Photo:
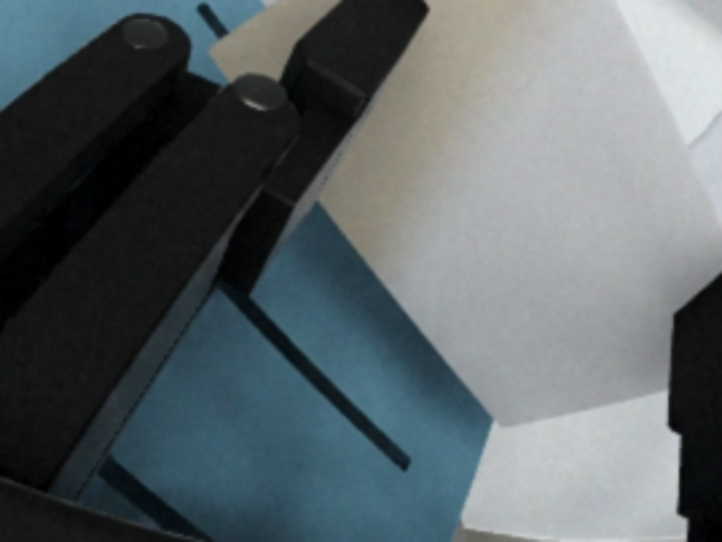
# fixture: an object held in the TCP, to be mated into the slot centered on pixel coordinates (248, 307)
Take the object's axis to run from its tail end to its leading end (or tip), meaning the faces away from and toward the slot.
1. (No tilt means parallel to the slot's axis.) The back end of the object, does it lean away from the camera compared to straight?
Yes
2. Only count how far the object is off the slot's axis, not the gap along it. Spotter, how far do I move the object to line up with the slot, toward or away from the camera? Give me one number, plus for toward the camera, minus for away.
+11.9 mm
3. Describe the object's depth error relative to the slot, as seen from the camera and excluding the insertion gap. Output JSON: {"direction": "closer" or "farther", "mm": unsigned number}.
{"direction": "farther", "mm": 11.9}
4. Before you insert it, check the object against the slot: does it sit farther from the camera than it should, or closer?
Farther
